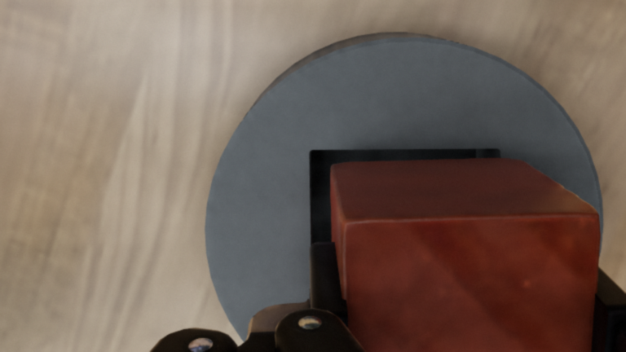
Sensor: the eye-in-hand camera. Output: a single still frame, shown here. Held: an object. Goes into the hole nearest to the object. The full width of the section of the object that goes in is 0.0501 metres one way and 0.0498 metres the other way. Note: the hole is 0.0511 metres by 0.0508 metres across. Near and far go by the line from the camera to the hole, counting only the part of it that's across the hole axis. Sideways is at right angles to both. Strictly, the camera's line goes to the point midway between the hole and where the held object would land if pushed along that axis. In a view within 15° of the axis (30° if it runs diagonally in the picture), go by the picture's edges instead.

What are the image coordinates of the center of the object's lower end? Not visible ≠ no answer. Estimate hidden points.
[423, 249]
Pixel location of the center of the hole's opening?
[403, 240]
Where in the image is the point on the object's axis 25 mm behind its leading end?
[442, 286]
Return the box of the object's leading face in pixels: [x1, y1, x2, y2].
[329, 155, 520, 337]
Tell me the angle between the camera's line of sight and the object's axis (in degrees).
22°
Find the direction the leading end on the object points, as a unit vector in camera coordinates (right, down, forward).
[-0.01, -0.24, 0.97]
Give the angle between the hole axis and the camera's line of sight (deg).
21°
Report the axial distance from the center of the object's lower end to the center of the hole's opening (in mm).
4.3 mm
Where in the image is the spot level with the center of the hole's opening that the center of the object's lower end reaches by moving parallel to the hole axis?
[421, 243]
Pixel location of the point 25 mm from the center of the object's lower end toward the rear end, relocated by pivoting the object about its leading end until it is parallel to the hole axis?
[439, 286]
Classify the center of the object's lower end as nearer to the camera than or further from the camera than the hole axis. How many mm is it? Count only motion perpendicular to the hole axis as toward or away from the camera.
further, 2.8 mm
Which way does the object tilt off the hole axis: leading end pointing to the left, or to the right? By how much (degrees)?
left, 1°
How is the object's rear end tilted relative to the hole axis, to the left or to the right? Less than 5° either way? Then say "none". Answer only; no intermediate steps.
none
